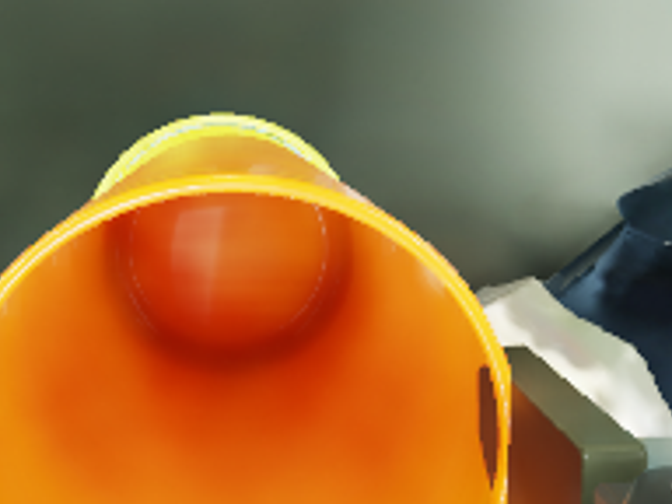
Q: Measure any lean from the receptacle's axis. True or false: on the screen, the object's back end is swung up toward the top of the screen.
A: False

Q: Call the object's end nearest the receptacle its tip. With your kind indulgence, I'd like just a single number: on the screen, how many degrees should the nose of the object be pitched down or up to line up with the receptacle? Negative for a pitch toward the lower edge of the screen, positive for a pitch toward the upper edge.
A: -10°

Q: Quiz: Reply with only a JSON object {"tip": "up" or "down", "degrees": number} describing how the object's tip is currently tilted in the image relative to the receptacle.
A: {"tip": "up", "degrees": 10}

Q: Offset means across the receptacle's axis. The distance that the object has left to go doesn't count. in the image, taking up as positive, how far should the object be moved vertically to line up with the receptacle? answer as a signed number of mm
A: -7.3 mm

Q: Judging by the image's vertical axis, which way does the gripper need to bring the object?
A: Down
